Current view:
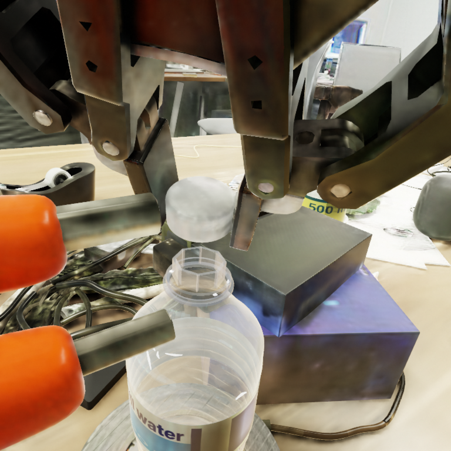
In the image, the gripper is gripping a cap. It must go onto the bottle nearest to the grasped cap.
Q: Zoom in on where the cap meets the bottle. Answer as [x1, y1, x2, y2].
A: [140, 160, 270, 290]
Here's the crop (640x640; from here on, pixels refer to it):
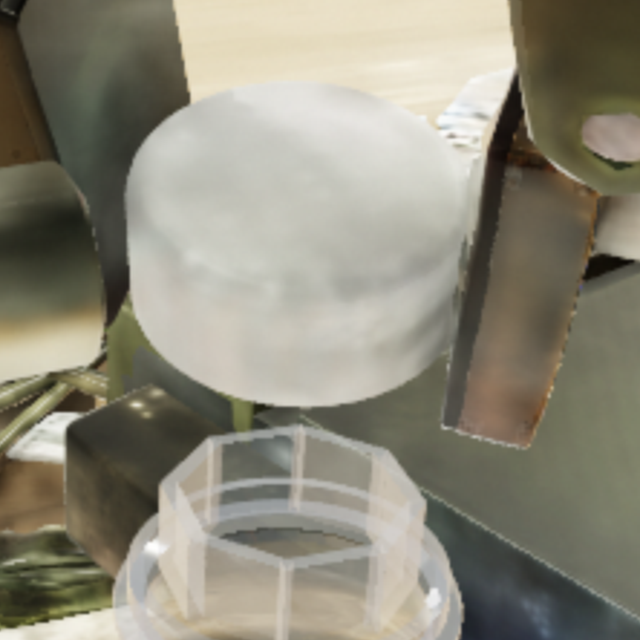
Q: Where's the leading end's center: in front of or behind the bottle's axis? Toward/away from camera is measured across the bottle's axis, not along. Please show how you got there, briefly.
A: Leading end at [298, 285], bottle at [294, 493]
Gap along the axis ≈ 17.7 mm
Pushed straight on, it lands at [286, 474]
Its miss has a component of 18.3 px away from the viewer
Scale that way ≈ 6.55 px/mm
Offset = 18.3 / 6.55 = 2.8 mm
=> Behind
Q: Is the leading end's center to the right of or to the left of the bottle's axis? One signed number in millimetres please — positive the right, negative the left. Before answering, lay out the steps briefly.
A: Leading end at [298, 285], bottle at [294, 493]
Gap along the axis ≈ 17.7 mm
Pushed straight on, it lands at [286, 474]
Its miss has a component of 8.9 px to the left
Scale that way ≈ 12.09 px/mm
Offset = 8.9 / 12.09 = 0.7 mm
=> -0.7
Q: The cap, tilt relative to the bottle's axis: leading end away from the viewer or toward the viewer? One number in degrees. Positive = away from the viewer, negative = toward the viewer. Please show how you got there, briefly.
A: If it were straight, the cap would be seen about 64° from end-on
It's seen about 48° from end-on
Its tail end leans 64 - 48 = 16° toward the viewer, so its leading end points away from the viewer
=> +16
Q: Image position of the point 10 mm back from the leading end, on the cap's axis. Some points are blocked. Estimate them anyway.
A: [306, 186]
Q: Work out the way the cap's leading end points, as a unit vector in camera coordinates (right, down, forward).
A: [-0.11, 0.72, 0.68]
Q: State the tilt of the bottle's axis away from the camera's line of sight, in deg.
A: 57°
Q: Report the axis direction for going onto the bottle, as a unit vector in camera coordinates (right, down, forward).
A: [-0.09, 0.89, 0.46]
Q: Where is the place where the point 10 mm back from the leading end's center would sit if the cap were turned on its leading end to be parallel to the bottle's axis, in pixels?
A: [306, 167]
